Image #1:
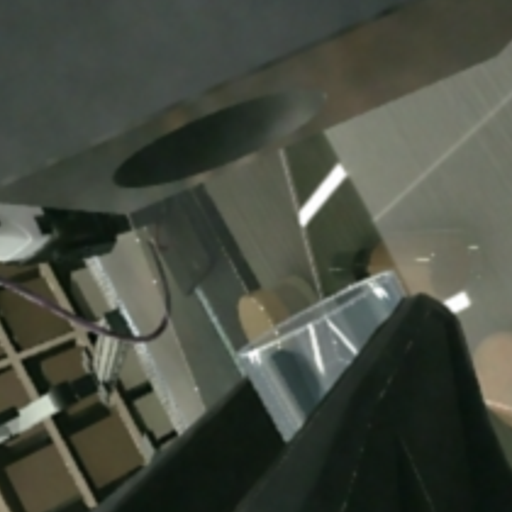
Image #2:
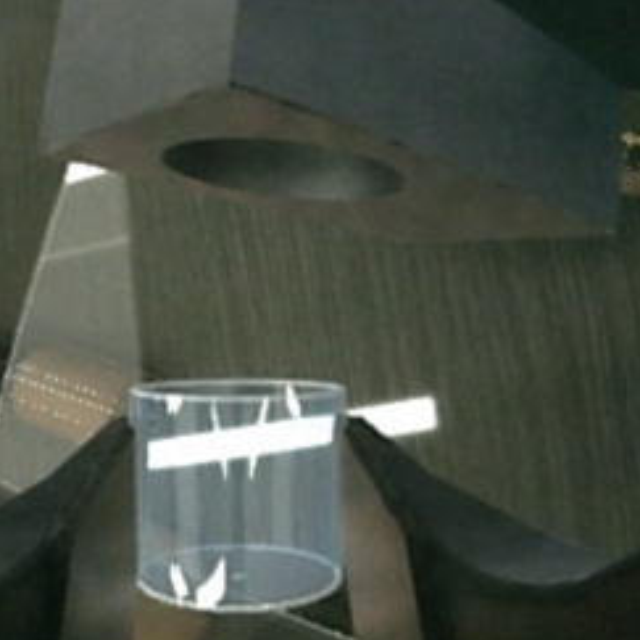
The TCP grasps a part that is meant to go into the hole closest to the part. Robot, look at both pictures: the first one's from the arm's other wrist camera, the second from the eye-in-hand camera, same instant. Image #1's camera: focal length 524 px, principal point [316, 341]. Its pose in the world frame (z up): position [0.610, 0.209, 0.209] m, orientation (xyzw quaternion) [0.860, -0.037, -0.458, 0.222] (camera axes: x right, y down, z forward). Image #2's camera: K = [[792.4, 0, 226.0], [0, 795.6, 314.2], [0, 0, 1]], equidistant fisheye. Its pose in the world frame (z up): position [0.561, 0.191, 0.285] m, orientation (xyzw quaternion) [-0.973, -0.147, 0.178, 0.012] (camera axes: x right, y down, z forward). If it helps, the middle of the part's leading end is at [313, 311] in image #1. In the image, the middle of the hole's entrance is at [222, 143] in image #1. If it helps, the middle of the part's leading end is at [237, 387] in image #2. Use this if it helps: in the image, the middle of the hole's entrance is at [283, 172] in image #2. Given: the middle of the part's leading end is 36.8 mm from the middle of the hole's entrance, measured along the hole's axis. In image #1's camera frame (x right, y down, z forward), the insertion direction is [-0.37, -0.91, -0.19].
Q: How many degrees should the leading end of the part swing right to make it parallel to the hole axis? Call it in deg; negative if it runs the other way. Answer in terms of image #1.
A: +6.1
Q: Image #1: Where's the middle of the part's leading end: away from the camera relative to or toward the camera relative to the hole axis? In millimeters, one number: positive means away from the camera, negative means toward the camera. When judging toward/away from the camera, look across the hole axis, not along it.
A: +10.3
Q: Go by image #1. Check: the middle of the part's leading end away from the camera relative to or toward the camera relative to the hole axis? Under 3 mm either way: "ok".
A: away
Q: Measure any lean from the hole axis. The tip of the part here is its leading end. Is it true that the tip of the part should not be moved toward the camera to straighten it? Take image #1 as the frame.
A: No
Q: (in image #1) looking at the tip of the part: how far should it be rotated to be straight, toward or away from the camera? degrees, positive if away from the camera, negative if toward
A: -3.2°
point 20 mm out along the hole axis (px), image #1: [264, 245]
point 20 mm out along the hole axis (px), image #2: [270, 291]
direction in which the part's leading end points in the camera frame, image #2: [0.00, -1.00, 0.01]
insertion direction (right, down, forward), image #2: [0.11, -0.99, 0.04]
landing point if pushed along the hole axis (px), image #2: [260, 183]
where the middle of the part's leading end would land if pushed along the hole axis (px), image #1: [246, 145]
